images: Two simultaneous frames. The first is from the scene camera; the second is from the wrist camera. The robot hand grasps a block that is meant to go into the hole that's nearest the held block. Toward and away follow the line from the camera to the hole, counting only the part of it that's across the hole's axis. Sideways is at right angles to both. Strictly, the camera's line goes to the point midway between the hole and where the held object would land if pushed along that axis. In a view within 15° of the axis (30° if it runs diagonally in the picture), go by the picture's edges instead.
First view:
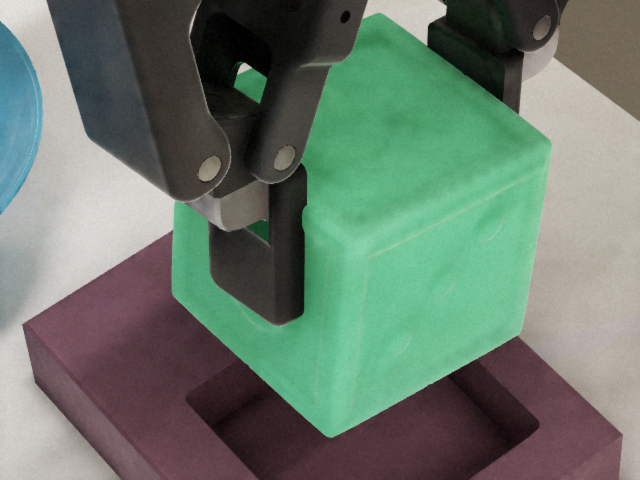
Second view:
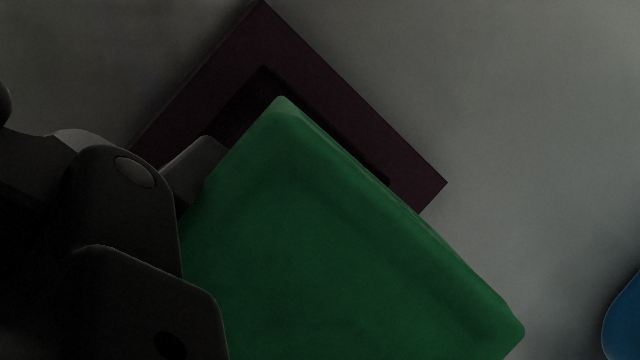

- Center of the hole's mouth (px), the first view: (361, 410)
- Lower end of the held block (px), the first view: (345, 315)
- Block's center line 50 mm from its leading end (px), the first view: (360, 131)
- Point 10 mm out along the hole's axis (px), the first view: (360, 385)
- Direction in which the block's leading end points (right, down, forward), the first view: [-0.05, 0.75, 0.66]
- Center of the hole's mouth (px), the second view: (270, 194)
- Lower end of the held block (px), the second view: (290, 244)
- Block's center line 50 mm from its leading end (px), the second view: (290, 348)
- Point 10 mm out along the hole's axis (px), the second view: (275, 204)
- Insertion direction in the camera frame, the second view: [-0.24, -0.27, 0.93]
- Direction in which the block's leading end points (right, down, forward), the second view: [-0.06, -0.21, 0.98]
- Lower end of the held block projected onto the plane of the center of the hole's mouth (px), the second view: (268, 202)
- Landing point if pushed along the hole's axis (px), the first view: (350, 407)
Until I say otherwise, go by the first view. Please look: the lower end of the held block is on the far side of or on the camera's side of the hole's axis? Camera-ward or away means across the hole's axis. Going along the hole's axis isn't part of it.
Far side
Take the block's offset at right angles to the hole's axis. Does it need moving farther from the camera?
No.
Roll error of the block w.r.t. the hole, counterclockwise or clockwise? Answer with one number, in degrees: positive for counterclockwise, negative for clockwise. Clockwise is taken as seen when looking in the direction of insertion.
+1
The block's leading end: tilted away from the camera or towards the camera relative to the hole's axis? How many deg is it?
Towards, 10°
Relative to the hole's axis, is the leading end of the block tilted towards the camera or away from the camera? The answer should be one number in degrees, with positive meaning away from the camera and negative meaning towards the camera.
-10
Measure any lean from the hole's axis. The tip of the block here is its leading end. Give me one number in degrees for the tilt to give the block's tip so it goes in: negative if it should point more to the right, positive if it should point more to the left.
-6°
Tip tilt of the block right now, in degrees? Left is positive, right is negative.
+6°
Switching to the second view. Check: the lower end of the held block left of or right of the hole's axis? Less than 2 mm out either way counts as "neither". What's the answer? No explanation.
neither
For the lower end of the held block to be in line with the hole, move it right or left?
Right
